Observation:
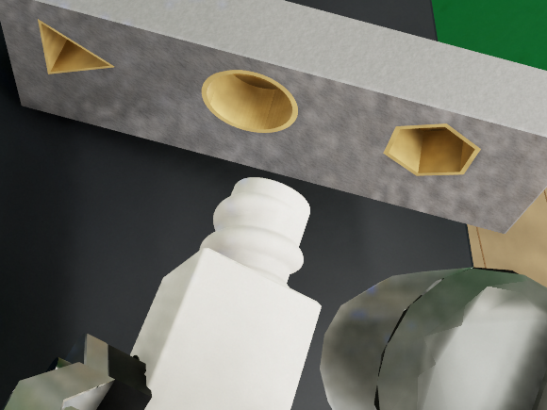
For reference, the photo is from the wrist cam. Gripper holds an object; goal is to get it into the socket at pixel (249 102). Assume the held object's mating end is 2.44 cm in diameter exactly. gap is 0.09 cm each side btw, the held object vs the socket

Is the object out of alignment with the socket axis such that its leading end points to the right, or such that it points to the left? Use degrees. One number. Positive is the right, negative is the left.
4.8
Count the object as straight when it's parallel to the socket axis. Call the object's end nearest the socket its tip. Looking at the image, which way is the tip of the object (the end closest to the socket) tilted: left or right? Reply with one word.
right
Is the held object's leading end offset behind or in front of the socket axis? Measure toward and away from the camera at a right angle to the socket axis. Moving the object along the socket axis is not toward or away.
In front
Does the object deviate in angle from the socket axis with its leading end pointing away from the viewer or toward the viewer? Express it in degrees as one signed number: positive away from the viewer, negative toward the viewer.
-3.0
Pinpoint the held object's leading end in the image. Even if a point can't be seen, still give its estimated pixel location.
(272, 198)
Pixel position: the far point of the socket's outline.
(243, 126)
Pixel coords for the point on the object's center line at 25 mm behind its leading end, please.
(239, 289)
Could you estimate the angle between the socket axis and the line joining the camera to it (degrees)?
54.1°
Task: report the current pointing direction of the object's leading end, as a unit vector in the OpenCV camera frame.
[0.30, -0.80, 0.52]
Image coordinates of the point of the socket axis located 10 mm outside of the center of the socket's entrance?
(241, 129)
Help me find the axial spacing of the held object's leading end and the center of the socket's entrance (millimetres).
39 mm
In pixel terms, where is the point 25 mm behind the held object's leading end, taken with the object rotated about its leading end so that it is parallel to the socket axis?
(248, 289)
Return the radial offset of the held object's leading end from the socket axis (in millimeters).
22 mm
